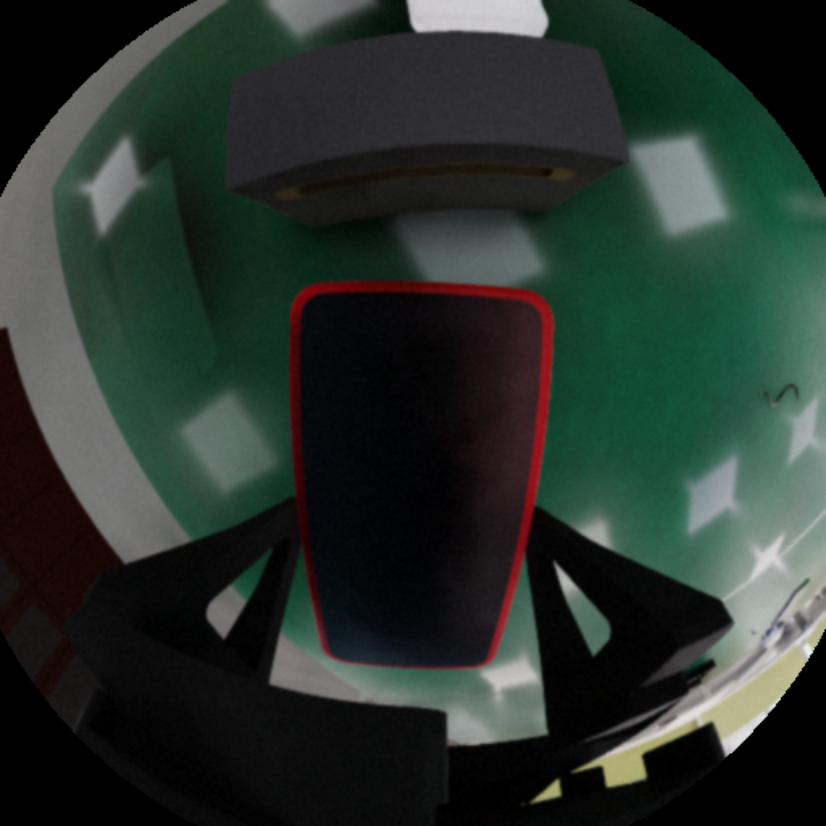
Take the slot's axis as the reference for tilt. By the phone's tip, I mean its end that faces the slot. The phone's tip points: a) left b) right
b
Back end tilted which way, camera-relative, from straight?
Toward the camera.
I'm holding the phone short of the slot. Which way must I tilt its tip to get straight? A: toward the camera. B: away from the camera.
A
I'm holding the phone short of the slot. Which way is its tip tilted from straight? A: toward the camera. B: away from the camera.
B
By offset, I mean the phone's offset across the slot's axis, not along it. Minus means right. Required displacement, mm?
-3.5 mm
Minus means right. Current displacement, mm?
3.5 mm
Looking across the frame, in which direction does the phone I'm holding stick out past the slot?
To the left.
